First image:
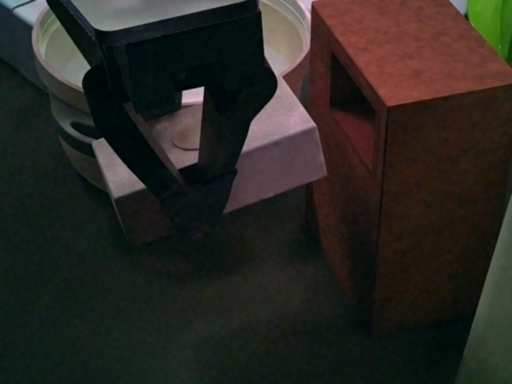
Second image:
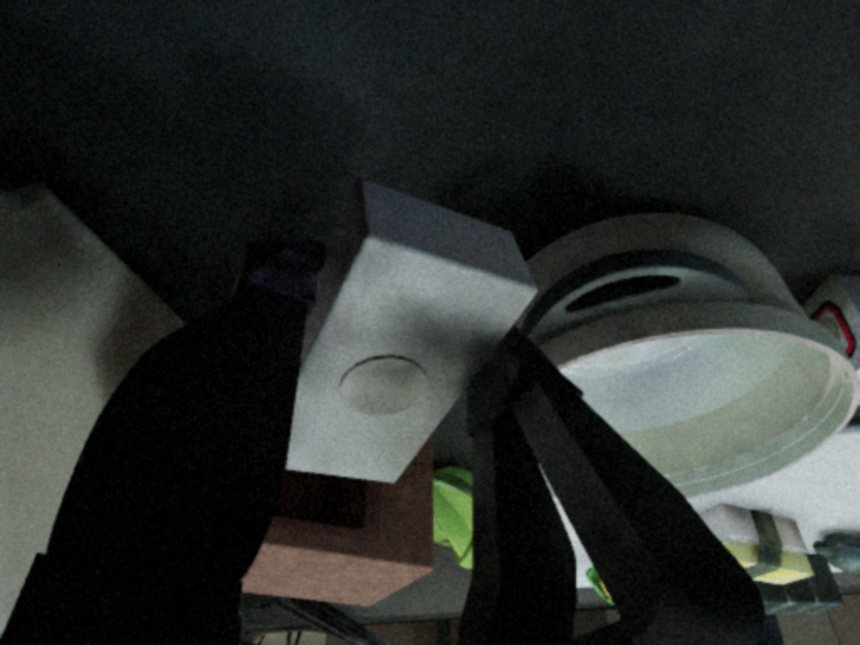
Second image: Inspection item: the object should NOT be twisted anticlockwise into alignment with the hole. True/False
True
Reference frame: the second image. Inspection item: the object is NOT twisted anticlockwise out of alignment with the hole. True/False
False
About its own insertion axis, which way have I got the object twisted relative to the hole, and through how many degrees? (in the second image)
Counterclockwise, through 4 degrees.
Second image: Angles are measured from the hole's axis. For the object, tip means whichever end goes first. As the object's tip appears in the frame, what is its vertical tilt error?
Tip tilted down
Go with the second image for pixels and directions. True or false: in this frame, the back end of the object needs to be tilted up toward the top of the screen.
False
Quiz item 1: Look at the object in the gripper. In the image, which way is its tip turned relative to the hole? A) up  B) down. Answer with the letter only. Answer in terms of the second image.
B
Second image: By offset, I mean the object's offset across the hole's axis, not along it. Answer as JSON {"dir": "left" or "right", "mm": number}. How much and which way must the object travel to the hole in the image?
{"dir": "left", "mm": 1.2}
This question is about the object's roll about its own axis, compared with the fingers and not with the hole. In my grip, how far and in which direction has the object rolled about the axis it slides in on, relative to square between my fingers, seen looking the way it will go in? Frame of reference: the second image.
7° counterclockwise
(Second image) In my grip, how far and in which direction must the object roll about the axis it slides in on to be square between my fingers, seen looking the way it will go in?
7° clockwise
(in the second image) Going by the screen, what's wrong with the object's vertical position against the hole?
It's high
